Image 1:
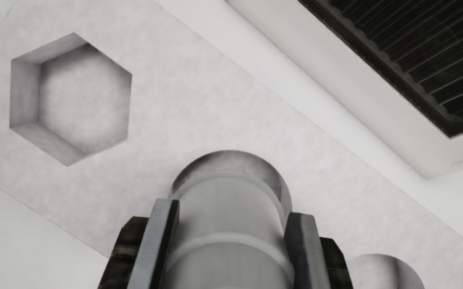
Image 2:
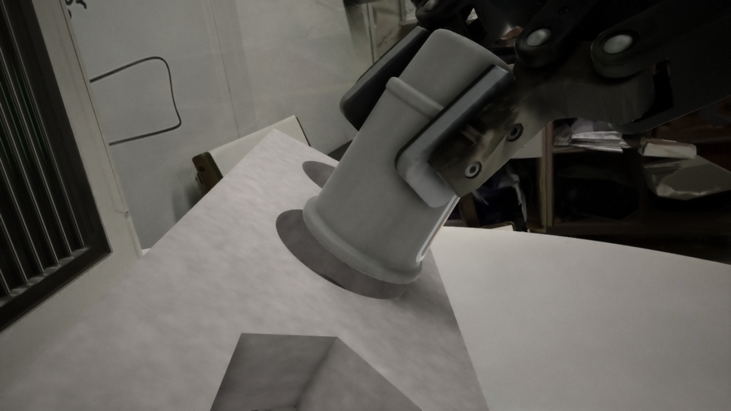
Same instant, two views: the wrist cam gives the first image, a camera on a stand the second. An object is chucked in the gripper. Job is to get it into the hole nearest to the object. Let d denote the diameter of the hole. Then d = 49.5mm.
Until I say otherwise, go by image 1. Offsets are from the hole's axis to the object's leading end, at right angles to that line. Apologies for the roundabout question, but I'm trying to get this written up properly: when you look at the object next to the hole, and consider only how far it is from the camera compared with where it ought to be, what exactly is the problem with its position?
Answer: It's too far from the camera
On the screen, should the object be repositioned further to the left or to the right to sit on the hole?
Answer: It should be repositioned further to the right.
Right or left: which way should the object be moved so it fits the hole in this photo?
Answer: right
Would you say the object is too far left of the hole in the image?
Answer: Yes
